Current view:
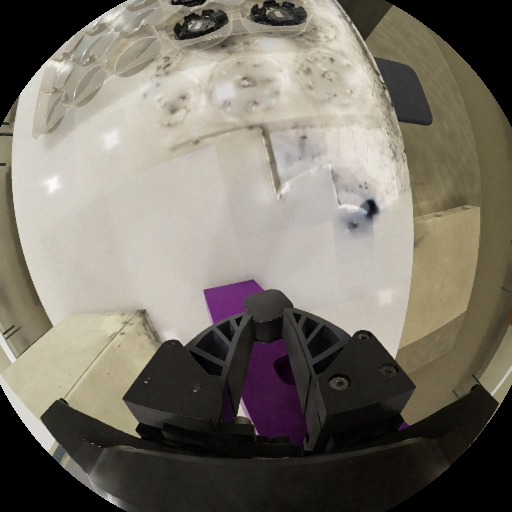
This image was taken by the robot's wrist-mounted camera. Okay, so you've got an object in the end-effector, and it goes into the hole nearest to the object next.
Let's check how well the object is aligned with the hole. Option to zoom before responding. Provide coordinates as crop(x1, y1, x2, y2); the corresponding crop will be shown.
crop(230, 270, 360, 400)
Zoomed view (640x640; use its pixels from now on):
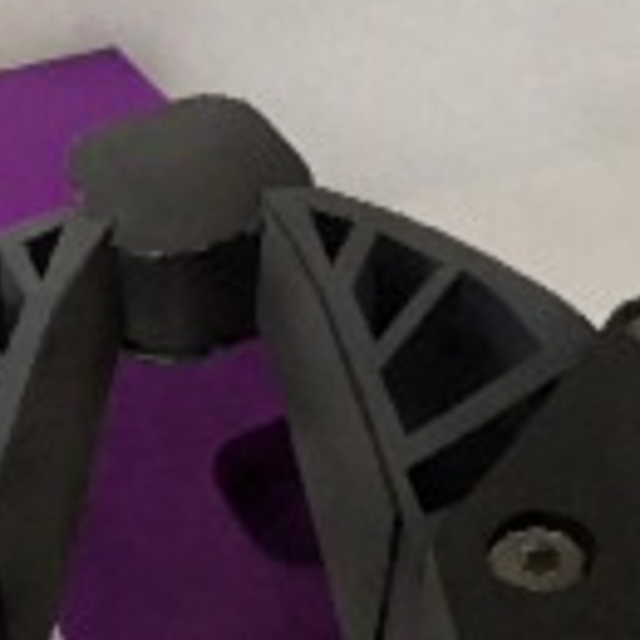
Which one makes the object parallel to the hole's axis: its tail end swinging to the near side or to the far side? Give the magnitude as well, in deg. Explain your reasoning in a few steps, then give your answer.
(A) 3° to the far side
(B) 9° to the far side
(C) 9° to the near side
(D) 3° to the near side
Leading end at (191, 283)
20 mm back along its center line: (186, 172)
If it were straight, that would be at (185, 157)
The difference has a component of 13.3 px to the near side
At about 4.18 px/mm, that's 13.3 / 4.18 = 3.2 mm
Its tail end leans asin(3.2 / 20) = 9° that way, so its leading end points to the far side
Final answer: B
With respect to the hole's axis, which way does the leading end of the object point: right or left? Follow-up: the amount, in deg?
1° left
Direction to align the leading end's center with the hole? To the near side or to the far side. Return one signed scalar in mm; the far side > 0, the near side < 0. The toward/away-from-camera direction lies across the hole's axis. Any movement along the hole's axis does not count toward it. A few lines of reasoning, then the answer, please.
Leading end at (191, 283), hole at (324, 478)
Gap along the axis ≈ 26.5 mm
Pushed straight in, it lands at (197, 418)
Its miss has a component of 61.5 px to the far side
Scale that way ≈ 4.92 px/mm
Offset = 61.5 / 4.92 = 12.5 mm
Final answer: -12.5
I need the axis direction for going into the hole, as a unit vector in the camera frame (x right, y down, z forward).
[0.07, 0.95, 0.29]
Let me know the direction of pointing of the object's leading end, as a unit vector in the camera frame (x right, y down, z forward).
[0.07, 0.90, 0.44]
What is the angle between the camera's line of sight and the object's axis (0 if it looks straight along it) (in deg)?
43
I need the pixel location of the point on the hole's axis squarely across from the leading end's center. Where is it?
(333, 341)
